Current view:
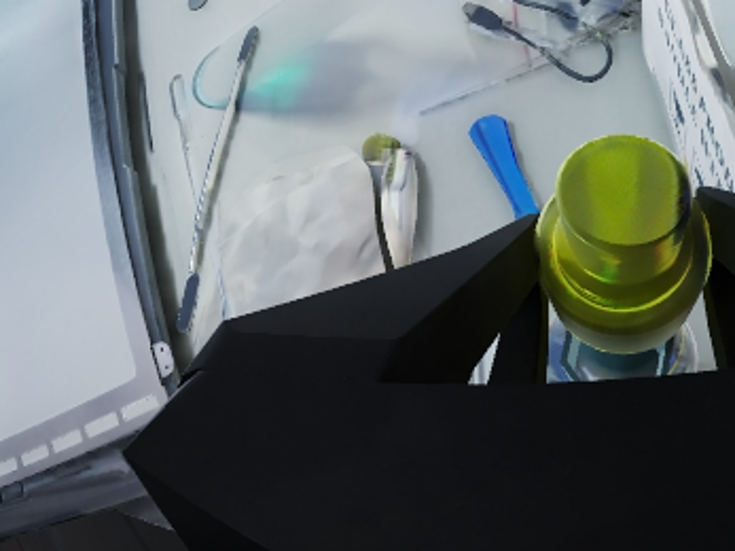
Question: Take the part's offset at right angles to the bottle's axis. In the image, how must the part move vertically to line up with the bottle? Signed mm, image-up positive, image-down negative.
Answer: -11.2 mm
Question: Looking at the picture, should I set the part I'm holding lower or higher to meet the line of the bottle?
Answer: lower
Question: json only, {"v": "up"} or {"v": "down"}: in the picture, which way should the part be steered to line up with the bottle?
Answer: {"v": "down"}
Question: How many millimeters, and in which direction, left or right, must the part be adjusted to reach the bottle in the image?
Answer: 1.1 mm, left
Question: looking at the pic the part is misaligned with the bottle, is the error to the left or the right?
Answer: to the right
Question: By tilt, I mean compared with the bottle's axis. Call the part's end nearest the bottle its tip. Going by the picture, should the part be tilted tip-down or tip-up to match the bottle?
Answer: tip-down
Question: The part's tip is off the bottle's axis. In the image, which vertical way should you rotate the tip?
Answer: Down
